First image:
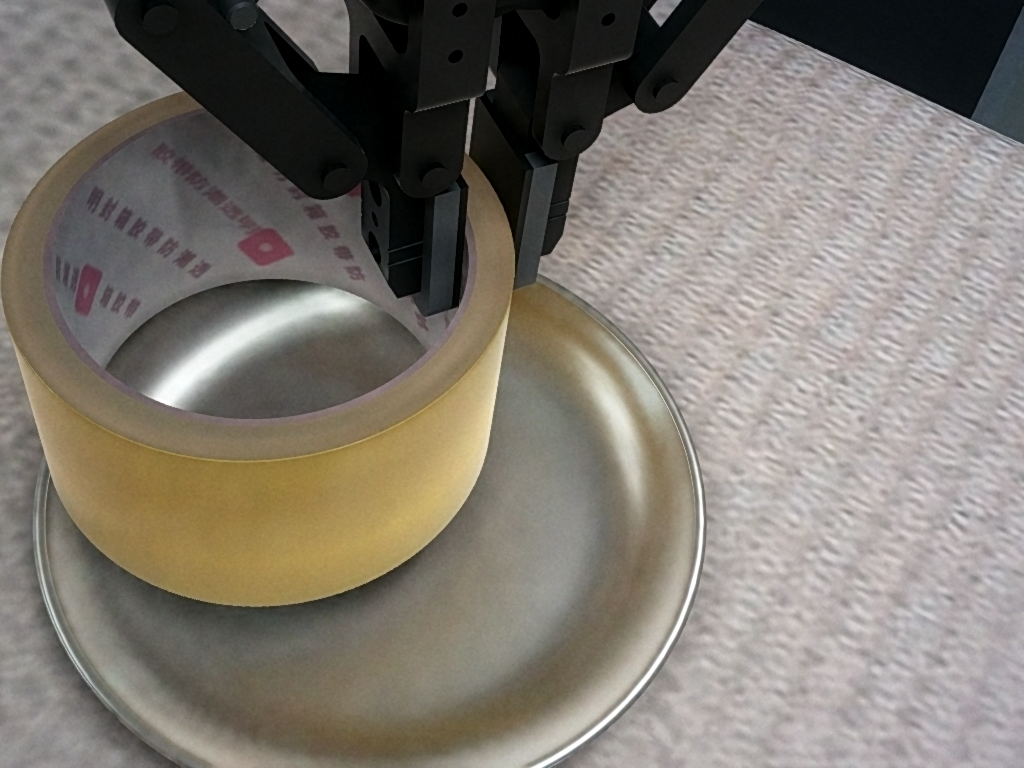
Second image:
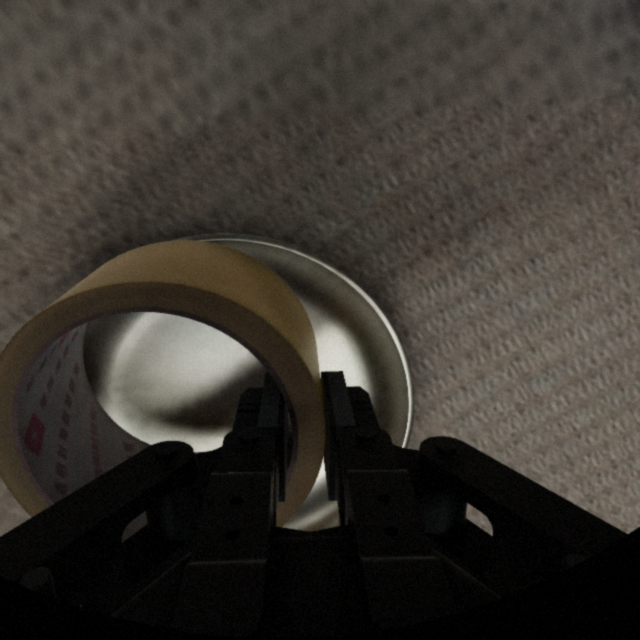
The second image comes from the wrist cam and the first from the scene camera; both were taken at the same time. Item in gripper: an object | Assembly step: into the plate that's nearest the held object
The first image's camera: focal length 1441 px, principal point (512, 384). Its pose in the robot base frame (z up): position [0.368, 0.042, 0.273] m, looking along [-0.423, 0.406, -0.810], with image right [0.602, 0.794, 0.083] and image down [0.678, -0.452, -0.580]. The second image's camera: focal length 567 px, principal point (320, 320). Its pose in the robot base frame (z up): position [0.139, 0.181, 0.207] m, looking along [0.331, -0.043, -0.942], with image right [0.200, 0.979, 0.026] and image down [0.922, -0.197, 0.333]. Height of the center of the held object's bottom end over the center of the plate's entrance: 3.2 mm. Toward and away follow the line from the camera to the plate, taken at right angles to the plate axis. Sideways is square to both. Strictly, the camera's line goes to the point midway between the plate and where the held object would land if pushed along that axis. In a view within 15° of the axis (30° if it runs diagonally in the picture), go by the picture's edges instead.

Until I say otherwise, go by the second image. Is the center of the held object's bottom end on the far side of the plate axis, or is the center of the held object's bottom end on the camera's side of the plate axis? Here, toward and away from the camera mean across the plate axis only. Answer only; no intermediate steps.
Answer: camera's side
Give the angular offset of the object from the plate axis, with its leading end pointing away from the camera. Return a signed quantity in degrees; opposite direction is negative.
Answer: 1
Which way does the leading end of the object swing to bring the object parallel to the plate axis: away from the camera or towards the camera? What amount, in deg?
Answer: towards, 1°
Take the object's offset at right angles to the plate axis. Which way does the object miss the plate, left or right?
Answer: left
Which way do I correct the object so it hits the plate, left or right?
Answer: right
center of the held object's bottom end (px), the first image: (272, 412)
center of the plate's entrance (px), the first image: (377, 484)
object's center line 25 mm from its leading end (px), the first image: (268, 340)
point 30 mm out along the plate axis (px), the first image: (378, 402)
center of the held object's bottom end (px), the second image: (189, 362)
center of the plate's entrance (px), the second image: (233, 414)
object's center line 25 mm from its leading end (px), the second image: (176, 394)
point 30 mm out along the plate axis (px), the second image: (222, 459)
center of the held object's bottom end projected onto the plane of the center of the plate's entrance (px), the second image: (191, 359)
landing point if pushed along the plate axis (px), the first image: (273, 420)
